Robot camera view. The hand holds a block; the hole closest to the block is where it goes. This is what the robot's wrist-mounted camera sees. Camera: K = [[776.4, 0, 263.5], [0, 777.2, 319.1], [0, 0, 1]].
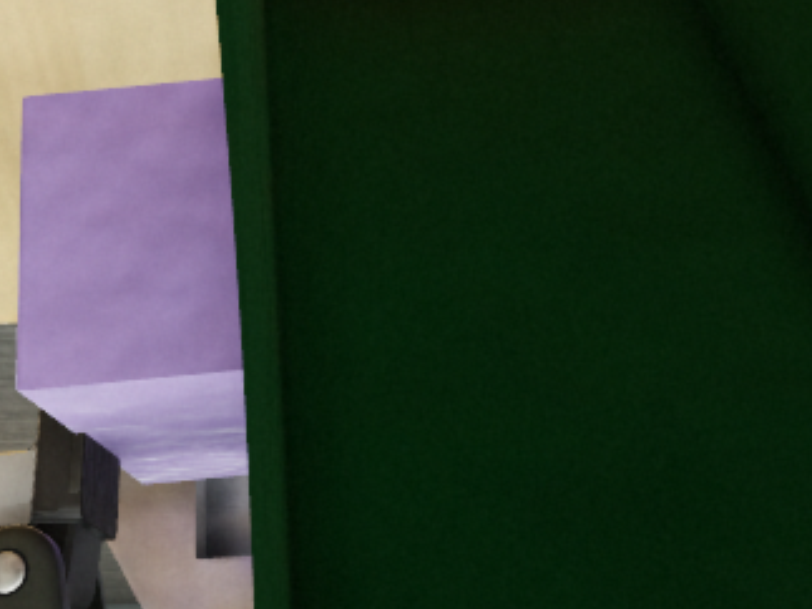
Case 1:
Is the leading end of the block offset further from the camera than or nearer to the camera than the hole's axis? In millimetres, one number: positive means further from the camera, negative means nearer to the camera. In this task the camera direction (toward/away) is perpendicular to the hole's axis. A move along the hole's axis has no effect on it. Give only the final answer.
15.2
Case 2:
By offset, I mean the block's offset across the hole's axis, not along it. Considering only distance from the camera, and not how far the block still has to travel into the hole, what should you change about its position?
Move it closer to the camera
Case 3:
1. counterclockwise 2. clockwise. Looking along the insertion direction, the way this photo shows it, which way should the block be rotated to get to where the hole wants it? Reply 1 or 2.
2
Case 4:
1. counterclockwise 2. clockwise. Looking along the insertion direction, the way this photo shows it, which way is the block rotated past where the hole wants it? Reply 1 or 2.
1
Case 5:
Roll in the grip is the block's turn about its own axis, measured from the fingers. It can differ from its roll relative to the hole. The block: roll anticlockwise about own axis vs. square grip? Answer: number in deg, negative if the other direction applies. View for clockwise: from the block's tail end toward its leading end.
3
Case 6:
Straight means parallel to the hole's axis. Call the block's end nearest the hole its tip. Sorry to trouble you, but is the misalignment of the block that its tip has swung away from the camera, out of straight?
Yes
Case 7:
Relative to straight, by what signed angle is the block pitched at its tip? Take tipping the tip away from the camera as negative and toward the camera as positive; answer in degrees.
-13°
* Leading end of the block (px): x=227, y=384
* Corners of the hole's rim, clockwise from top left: x=195, y=381, x=369, y=368, x=393, y=546, x=195, y=559
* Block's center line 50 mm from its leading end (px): x=200, y=295
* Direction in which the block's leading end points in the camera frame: [0.03, 0.33, 0.94]
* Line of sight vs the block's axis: 15°
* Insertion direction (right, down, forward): [0.07, 0.54, 0.84]
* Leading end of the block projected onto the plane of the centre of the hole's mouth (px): x=231, y=401
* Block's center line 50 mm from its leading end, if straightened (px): x=189, y=228
